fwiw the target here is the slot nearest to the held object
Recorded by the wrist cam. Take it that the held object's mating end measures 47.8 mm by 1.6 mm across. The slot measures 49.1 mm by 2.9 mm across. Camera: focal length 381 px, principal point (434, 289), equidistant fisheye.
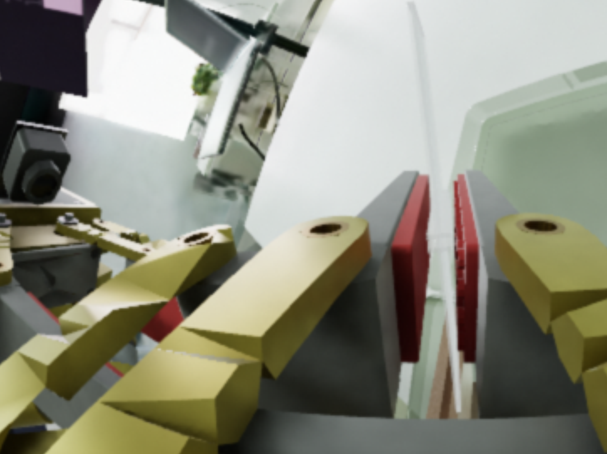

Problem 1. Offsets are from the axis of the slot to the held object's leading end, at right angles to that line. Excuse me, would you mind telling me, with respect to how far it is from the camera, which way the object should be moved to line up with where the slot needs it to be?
Nearer the camera

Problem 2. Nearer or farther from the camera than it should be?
farther

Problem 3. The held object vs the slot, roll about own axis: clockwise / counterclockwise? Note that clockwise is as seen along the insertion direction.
Counterclockwise

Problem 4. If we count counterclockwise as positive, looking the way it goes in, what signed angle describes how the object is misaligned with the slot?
5°

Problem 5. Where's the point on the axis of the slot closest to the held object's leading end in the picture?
(449, 369)

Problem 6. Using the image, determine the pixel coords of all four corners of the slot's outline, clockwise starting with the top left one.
(451, 335), (458, 334), (447, 423), (438, 422)

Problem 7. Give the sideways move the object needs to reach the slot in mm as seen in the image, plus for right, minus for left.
-3 mm

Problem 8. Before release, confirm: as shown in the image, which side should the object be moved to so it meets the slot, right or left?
Left

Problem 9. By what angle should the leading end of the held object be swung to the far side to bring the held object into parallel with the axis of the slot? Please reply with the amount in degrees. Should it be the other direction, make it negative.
-1

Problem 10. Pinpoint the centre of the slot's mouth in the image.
(450, 372)

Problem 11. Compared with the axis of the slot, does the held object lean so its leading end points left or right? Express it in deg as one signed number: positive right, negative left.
1

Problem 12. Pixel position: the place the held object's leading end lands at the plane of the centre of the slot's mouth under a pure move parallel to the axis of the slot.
(457, 369)

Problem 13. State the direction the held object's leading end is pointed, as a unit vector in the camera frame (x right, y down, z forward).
[0.11, 0.88, 0.46]

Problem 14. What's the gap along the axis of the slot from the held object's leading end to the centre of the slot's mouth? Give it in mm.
1 mm

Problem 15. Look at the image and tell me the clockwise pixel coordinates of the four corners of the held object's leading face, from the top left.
(454, 329), (457, 329), (461, 414), (456, 414)

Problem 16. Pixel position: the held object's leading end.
(457, 366)
